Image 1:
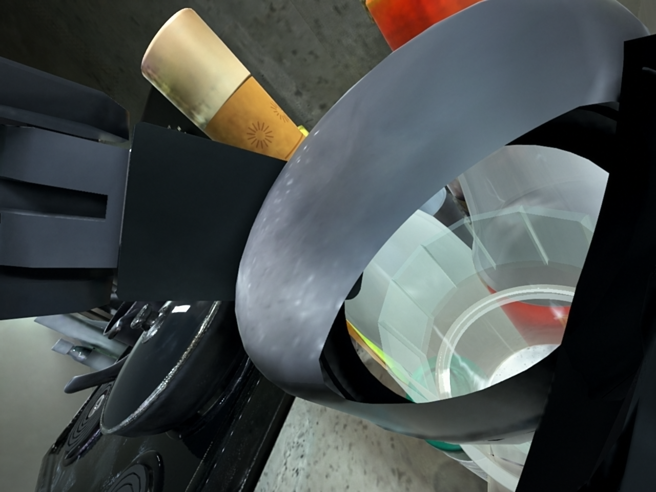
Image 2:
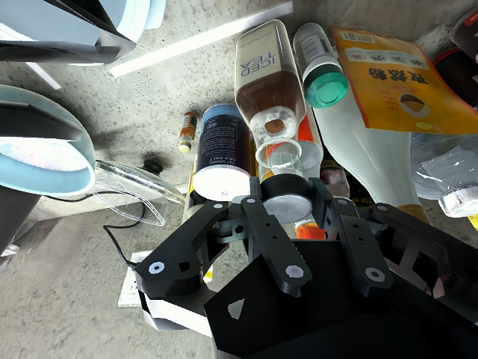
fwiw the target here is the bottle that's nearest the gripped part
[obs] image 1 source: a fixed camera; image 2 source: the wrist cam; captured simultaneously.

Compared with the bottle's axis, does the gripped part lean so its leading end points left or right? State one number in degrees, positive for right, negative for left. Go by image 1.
6
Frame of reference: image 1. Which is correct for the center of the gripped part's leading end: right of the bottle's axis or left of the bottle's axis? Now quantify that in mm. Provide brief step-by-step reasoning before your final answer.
Leading end at (444, 257), bottle at (480, 297)
Gap along the axis ≈ 10.0 mm
Pushed straight on, it lands at (477, 298)
Its miss has a component of 2.7 px left
Scale that way ≈ 7.42 px/mm
Offset = 2.7 / 7.42 = 0.4 mm
Answer: Left, 0.4 mm
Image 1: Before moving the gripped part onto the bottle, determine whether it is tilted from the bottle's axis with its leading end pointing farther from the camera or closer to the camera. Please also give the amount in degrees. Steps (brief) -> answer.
Leading end at (444, 257)
10 mm back along its center line: (398, 214)
If it were straight, that would be at (402, 204)
The difference has a component of 4.5 px closer to the camera
At about 4.89 px/mm, that's 4.5 / 4.89 = 0.9 mm
Its rear end leans asin(0.9 / 10) = 5° that way, so its leading end points farther from the camera
Answer: Farther, 5°
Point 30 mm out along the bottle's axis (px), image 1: (350, 131)
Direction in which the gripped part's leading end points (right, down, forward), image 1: [0.71, 0.48, 0.51]
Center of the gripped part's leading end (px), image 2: (283, 191)
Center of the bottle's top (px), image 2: (281, 180)
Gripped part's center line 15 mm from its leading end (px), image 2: (285, 207)
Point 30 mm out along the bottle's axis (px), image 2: (285, 215)
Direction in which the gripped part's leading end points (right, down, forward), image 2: [0.03, -0.73, 0.68]
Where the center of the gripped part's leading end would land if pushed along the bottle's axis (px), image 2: (281, 180)
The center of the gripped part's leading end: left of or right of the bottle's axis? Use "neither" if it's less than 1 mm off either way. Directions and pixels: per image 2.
neither
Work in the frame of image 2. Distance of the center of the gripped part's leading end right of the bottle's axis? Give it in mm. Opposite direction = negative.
0.4
